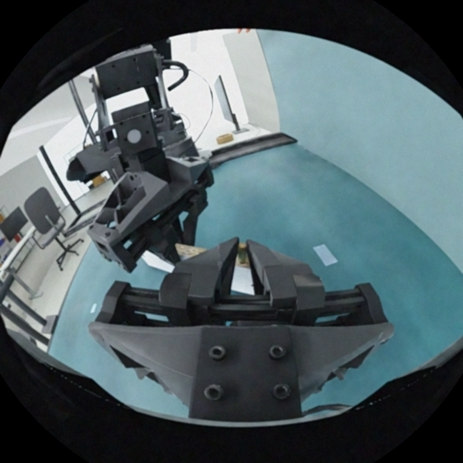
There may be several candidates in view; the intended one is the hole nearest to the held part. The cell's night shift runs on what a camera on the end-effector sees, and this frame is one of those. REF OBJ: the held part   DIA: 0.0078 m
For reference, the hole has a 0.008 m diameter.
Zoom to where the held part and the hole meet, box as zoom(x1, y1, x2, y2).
zoom(190, 220, 290, 320)
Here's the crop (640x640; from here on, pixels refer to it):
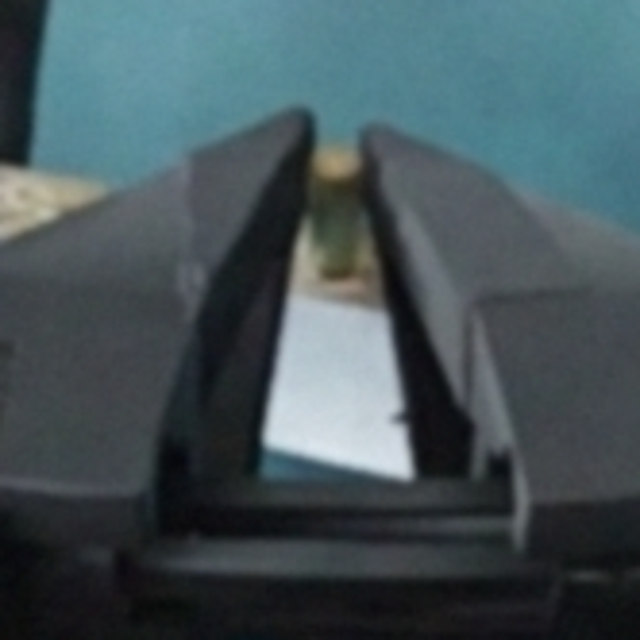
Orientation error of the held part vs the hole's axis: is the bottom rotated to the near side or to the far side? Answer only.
Far side
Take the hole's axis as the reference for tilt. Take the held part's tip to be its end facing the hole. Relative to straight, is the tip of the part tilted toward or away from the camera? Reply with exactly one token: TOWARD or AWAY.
AWAY
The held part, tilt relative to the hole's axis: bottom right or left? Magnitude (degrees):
11 degrees left
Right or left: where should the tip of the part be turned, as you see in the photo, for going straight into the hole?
right
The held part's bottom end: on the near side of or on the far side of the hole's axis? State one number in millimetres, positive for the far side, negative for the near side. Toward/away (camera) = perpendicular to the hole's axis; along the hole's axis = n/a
-1.7
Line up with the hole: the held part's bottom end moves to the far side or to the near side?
Far side
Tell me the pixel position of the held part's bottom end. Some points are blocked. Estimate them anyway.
[333, 254]
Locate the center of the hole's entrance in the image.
[340, 262]
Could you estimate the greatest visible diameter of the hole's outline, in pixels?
53
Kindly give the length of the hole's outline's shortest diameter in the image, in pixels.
39
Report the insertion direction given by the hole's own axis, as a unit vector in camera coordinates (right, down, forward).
[0.27, 0.74, 0.62]
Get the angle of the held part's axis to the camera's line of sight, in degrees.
30
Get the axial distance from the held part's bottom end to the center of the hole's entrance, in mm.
4.2
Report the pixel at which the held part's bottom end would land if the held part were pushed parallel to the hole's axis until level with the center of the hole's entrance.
[340, 271]
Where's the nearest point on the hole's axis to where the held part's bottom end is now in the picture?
[334, 245]
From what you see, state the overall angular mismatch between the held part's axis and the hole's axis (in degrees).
18
